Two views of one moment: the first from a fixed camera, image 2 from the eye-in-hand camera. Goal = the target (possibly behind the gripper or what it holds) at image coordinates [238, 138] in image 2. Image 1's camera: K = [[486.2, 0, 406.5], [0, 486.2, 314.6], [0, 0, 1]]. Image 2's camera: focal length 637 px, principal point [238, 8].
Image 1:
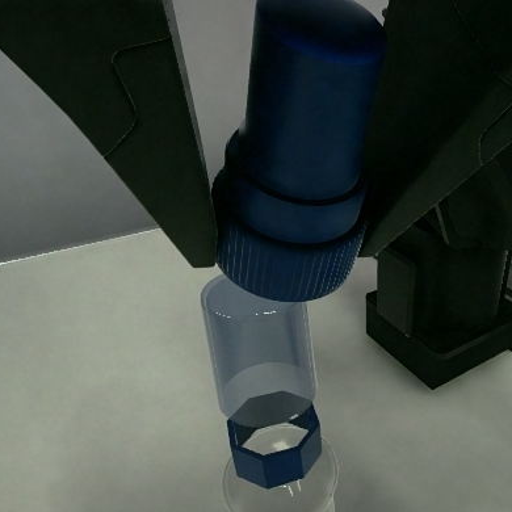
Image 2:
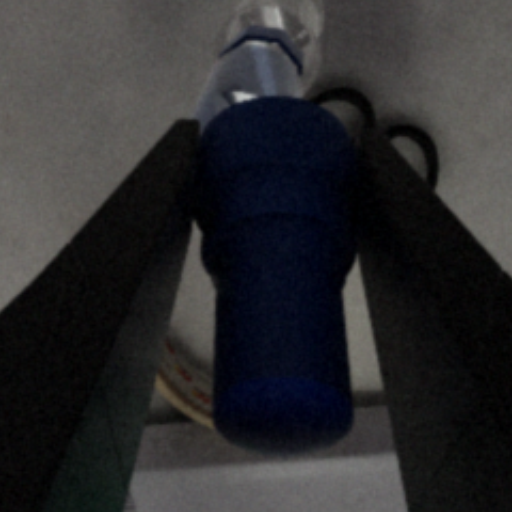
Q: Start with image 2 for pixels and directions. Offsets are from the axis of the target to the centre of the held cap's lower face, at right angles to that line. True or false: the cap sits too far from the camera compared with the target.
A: False

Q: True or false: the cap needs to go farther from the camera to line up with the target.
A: True

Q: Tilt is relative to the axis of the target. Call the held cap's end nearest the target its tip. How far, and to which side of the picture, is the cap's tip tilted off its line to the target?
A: 10.3° to the left

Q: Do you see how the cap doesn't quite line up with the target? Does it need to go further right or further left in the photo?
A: It needs to go further left.

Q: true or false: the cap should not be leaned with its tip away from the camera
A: false

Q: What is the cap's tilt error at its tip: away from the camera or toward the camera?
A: The tip is off by 20.7° toward the camera.
